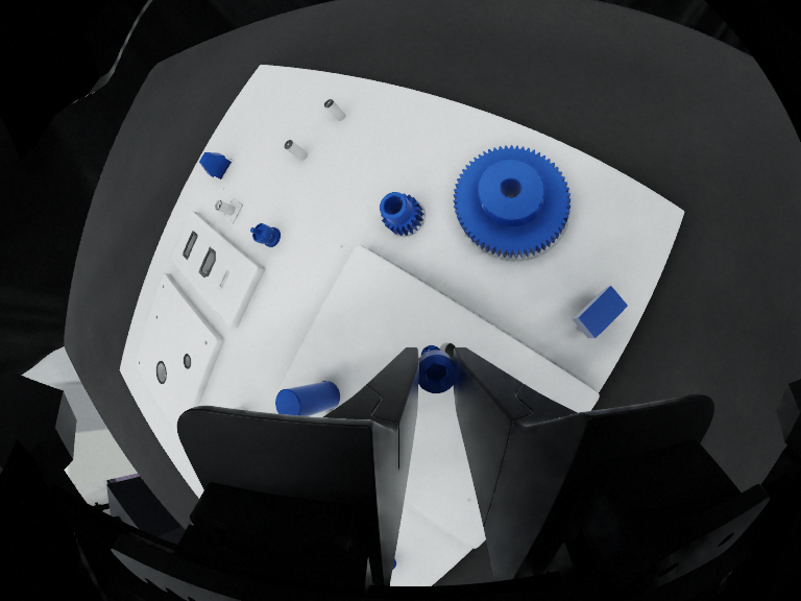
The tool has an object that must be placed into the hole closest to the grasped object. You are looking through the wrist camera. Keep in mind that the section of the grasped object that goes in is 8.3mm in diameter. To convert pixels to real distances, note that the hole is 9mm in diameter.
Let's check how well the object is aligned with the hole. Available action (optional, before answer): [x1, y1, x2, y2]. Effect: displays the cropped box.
[370, 280, 490, 400]
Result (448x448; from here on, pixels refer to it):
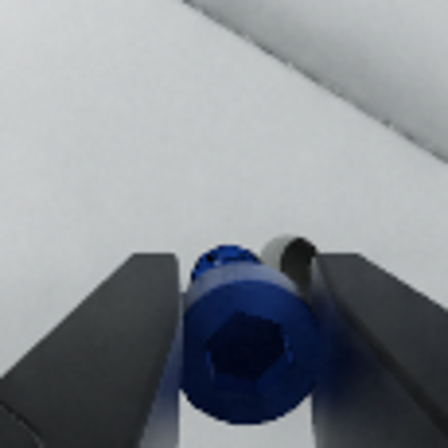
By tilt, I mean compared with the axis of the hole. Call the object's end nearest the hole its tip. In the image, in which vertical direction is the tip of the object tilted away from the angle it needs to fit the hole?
Up
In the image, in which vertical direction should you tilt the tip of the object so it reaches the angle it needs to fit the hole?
Down
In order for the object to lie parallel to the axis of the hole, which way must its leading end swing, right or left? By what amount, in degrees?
right, 18°
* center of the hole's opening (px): (289, 269)
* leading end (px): (228, 281)
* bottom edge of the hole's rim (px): (289, 304)
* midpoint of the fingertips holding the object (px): (228, 308)
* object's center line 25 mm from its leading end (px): (245, 343)
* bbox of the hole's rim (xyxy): [255, 235, 323, 303]
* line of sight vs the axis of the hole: 13°
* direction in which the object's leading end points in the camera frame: [0.03, -0.06, 1.00]
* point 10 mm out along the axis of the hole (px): (271, 272)
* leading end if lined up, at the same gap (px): (223, 281)
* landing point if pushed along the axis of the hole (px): (292, 269)
